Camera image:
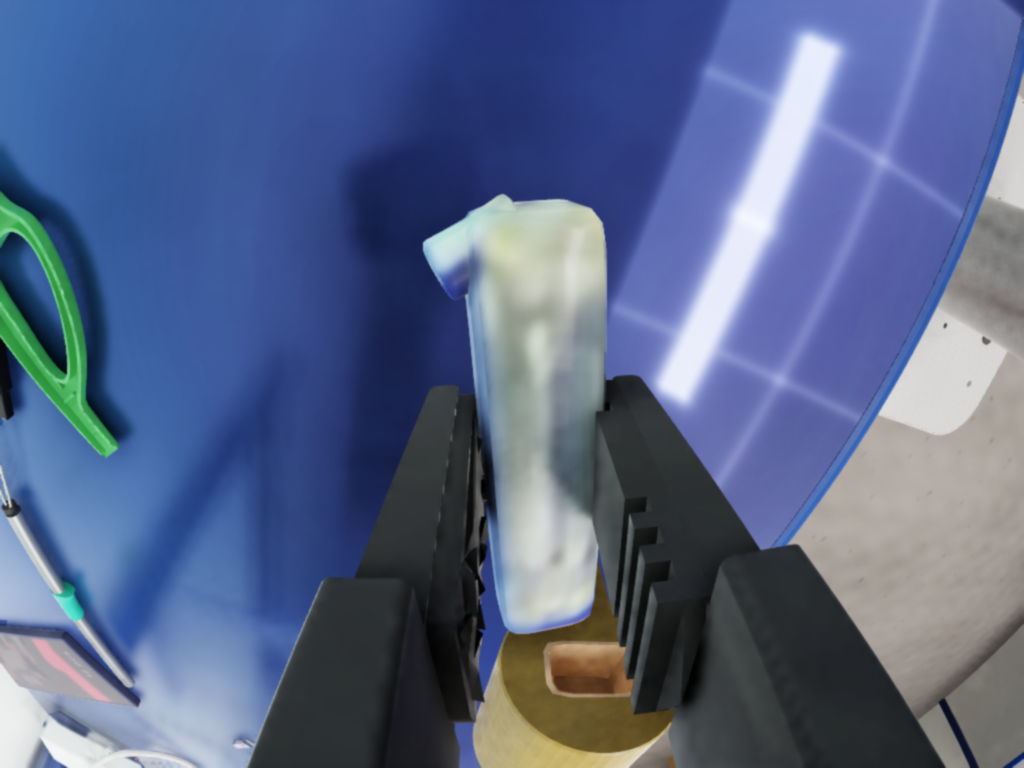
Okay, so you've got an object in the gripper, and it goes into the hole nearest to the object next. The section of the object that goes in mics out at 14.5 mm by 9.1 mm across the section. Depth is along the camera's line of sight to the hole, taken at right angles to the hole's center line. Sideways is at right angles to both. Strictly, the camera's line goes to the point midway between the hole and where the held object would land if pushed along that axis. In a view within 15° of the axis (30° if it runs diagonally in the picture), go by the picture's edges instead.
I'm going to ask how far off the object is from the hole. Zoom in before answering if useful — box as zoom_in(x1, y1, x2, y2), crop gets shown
zoom_in(310, 278, 800, 768)
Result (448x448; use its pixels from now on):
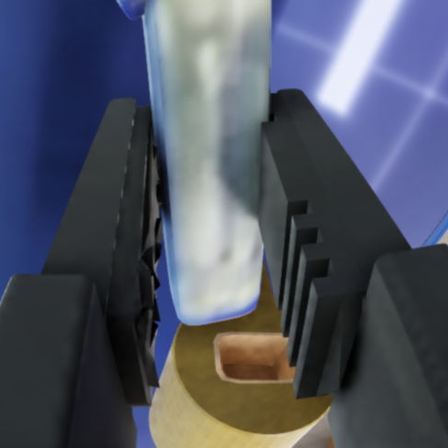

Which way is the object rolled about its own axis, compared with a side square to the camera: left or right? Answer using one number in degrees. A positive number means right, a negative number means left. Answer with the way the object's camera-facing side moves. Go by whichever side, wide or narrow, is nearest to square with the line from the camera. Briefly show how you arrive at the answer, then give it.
Across its leading end, its midline runs from (178, 314) to (250, 299)
Square to the camera, that would run from (178, 308) to (251, 305)
So it's rolled about 12° right
=> 12

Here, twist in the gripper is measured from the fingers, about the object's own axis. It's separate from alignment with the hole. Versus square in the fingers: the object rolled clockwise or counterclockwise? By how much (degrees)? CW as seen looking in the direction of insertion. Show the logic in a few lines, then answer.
Across its leading end, its midline runs from (178, 314) to (250, 299)
Square in the fingers, that would run from (178, 309) to (251, 304)
So it's rolled about 9° counterclockwise
=> Counterclockwise, 9°

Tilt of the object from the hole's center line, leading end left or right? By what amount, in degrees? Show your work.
Leading end at (215, 307)
50 mm back along its center line: (203, 28)
If it were straight, that would be at (311, 42)
The difference has a component of 101.3 px left
At about 8.31 px/mm, that's 101.3 / 8.31 = 12.2 mm
Its rear end leans asin(12.2 / 50) = 14° that way, so its leading end points right
=> Right, 14°

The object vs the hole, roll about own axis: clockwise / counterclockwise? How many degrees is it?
Counterclockwise, 8°

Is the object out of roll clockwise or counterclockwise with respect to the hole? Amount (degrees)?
Counterclockwise, 8°

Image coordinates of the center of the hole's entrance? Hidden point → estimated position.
(260, 357)

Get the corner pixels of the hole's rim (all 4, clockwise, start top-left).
(217, 333), (294, 335), (304, 379), (222, 379)

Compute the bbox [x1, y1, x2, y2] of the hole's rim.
[217, 333, 304, 379]

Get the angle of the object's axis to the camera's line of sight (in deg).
39°

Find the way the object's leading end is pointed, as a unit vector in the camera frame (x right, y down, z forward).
[0.06, 0.90, 0.44]

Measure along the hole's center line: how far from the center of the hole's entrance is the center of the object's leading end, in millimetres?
8.7 mm

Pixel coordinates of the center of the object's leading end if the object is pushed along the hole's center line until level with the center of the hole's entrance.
(204, 333)

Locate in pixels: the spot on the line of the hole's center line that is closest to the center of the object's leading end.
(275, 332)

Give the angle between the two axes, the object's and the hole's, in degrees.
15°
